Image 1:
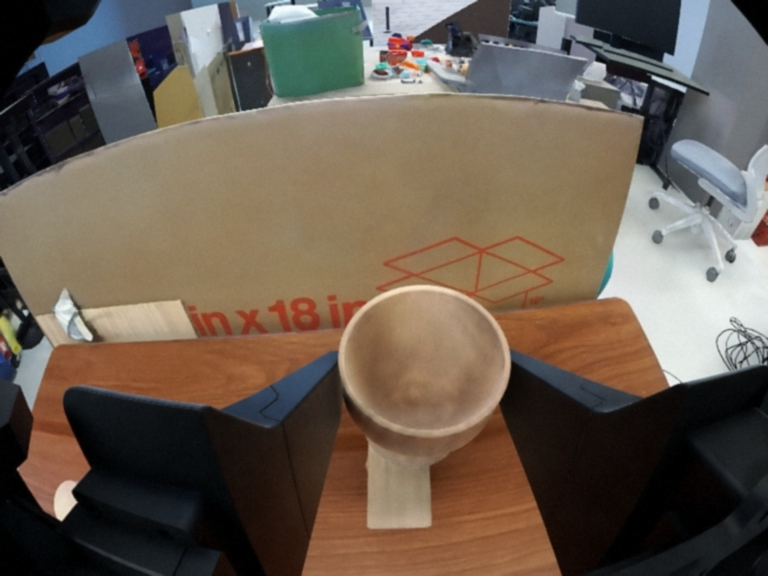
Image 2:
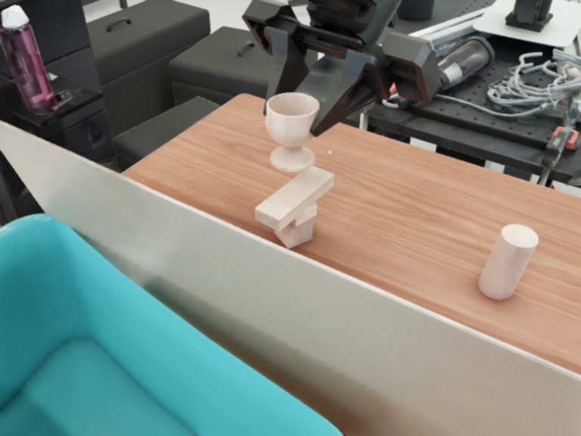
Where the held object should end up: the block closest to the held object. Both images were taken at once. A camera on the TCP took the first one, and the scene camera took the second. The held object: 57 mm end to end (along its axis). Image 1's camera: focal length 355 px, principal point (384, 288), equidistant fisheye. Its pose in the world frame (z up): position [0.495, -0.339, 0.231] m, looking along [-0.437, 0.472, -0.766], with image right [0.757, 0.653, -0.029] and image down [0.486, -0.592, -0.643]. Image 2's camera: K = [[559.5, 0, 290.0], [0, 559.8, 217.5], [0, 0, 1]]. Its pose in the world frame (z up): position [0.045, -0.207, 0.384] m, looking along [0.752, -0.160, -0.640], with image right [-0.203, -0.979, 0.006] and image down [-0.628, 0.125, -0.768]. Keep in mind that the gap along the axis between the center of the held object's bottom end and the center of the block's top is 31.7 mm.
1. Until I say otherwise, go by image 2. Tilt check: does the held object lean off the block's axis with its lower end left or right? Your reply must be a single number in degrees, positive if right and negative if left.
0

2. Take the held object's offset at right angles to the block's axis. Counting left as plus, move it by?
-3.9 mm

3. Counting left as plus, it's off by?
3.9 mm

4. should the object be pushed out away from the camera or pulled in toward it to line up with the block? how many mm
pulled in toward the camera, 4.7 mm

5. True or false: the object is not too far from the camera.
False

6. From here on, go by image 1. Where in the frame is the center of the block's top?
(398, 437)

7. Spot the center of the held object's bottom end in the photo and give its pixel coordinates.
(413, 418)

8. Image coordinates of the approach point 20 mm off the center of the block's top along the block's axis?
(398, 424)

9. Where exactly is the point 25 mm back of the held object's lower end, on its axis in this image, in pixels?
(417, 396)

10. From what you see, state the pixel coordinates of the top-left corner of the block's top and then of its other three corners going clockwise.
(369, 357), (423, 356), (432, 526), (366, 528)

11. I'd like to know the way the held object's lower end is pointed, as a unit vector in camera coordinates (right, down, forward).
[0.02, 0.63, 0.78]

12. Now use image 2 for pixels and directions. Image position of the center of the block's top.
(296, 190)

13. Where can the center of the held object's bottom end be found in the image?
(292, 160)

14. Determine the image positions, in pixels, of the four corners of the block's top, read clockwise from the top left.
(254, 207), (311, 164), (335, 174), (279, 220)

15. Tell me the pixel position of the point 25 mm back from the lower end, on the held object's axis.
(292, 136)

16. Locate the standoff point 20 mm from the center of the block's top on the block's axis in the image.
(296, 173)

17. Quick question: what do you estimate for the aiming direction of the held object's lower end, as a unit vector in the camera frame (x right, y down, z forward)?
[-0.01, 0.78, 0.62]

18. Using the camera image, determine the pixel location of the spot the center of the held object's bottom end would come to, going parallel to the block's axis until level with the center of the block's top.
(292, 187)

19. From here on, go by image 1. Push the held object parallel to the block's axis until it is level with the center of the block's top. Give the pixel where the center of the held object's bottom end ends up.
(410, 439)

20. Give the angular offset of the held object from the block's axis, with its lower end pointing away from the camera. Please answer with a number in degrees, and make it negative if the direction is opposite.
+1
